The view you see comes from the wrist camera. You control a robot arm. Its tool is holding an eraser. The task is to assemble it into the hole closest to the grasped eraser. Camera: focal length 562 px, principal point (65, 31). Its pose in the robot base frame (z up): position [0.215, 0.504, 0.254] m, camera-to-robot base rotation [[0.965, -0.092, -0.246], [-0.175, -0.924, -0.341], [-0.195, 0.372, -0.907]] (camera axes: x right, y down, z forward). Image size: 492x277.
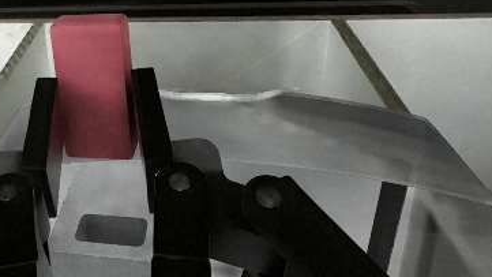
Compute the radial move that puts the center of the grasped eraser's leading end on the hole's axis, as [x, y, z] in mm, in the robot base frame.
[-1.0, 0.1, -6.5]
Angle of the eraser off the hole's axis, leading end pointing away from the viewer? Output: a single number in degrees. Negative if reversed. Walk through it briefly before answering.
Leading end at (102, 151)
30 mm back along its center line: (93, 62)
If it were straight, that would be at (93, 65)
The difference has a component of 3.0 px away from the viewer
At about 1.39 px/mm, that's 3.0 / 1.39 = 2.2 mm
Its rear end leans asin(2.2 / 30) = 4° that way, so its leading end points toward the viewer
So: -4
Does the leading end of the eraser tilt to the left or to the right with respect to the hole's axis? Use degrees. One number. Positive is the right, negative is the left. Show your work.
Leading end at (102, 151)
30 mm back along its center line: (93, 62)
If it were straight, that would be at (93, 65)
The difference has a component of 0.4 px to the left
At about 3.34 px/mm, that's 0.4 / 3.34 = 0.1 mm
Its rear end leans asin(0.1 / 30) = 0° that way
So: 0
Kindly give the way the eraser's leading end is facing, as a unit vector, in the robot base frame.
[-0.05, -1.00, 0.07]
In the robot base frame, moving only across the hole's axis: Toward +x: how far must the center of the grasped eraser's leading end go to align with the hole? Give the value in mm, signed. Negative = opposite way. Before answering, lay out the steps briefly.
Move to the right ≈ 0.3 mm, along [0.98, -0.06, -0.19]
Move away from the viewer ≈ 6.6 mm, along [-0.19, 0.01, -0.98]
x: 0.3 × 0.98 + 6.6 × -0.19 = -1.0 mm
So: -1.0
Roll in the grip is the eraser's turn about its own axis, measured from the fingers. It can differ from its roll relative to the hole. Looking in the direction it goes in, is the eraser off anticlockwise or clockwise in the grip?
clockwise
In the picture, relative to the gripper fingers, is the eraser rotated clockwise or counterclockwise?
It's rotated clockwise.
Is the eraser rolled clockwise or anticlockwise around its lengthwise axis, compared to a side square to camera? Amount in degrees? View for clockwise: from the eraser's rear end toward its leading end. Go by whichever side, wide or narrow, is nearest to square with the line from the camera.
Clockwise, 16°
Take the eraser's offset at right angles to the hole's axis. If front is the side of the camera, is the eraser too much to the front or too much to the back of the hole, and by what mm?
Too much to the front, 6.6 mm.
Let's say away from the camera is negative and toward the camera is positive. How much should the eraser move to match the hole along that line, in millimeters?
-6.6 mm
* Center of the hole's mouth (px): (111, 229)
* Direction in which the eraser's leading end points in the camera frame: [0.12, 0.95, 0.29]
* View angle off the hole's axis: 49°
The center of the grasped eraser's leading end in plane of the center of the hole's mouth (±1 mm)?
No
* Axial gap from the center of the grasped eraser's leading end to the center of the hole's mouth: 36.5 mm
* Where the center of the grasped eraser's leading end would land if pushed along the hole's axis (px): (112, 243)
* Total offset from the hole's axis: 6.6 mm
